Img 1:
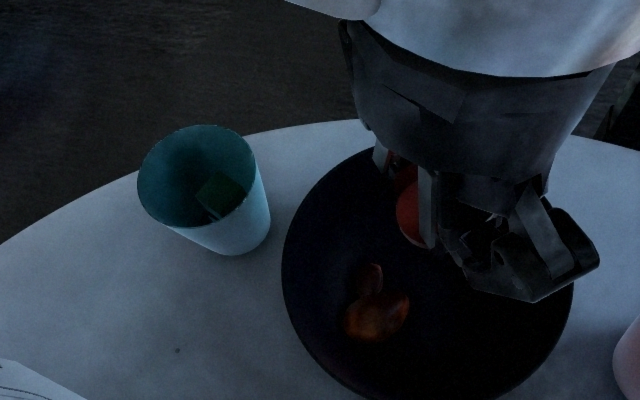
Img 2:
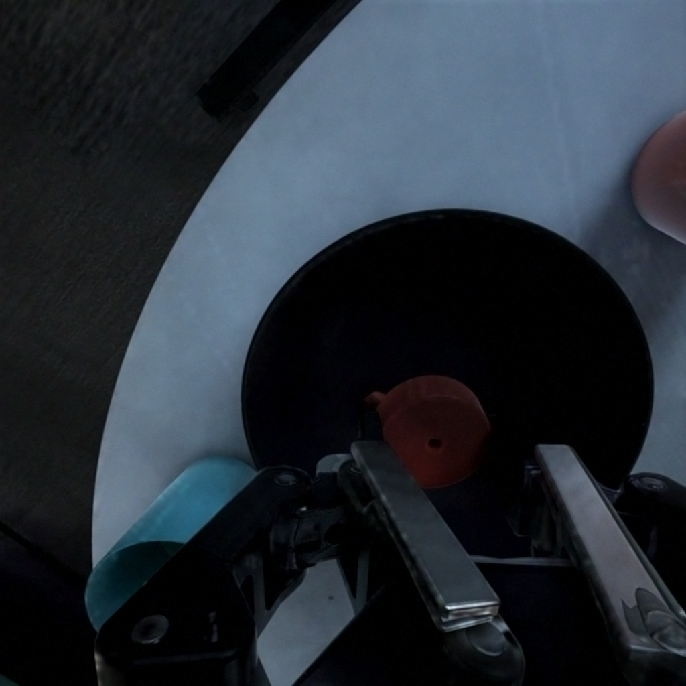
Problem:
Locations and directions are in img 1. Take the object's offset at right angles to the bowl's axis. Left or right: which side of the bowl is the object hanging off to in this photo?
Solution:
right
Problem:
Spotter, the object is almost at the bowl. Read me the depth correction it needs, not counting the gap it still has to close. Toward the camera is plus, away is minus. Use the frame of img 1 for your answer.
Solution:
+15.6 mm
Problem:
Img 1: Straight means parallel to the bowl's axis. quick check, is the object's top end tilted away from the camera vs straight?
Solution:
no
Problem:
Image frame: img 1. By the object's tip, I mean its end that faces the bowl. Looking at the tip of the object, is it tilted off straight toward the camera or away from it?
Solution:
Away
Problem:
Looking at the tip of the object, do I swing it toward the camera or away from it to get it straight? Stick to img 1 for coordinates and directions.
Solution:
Toward
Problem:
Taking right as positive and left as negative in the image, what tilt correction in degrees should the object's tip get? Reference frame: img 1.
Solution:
-3°
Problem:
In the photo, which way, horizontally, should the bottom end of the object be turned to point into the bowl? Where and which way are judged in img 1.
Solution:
Left
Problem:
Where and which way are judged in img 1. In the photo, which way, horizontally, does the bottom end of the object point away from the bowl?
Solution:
Right
